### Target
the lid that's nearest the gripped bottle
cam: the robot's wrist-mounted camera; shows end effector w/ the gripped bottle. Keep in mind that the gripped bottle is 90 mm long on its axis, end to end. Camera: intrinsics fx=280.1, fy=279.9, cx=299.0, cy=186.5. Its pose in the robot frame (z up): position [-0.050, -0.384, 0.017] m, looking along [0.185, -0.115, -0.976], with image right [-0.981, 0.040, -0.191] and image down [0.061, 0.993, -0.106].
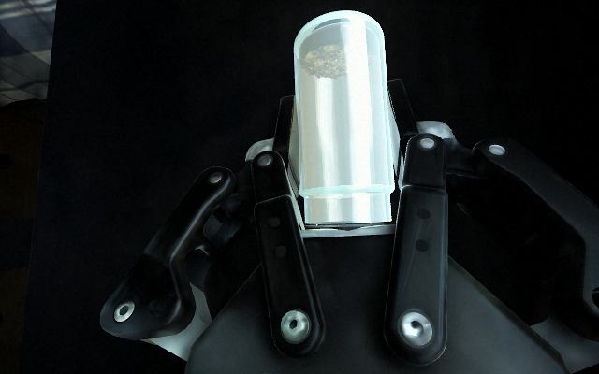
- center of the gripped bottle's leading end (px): (347, 222)
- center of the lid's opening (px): (351, 224)
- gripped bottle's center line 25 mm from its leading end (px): (344, 167)
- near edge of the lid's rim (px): (352, 225)
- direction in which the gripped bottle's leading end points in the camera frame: [0.04, 0.99, -0.09]
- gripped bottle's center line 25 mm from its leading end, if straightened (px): (344, 168)
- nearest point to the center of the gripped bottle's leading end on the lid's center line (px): (351, 222)
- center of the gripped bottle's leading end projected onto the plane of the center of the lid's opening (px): (347, 224)

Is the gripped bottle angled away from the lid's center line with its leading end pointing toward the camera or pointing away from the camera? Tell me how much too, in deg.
away, 1.7°

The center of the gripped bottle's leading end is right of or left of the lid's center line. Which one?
left

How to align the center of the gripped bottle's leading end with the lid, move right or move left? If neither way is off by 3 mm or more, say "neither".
neither

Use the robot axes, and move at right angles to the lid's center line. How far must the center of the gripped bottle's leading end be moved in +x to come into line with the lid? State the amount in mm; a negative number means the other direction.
-1.9

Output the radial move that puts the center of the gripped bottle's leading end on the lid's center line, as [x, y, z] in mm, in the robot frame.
[-1.9, 0.0, -1.7]

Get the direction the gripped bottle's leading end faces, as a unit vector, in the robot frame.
[0.00, 1.00, -0.02]

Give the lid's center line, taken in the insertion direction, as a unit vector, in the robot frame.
[0.00, 1.00, 0.01]
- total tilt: 1.7°
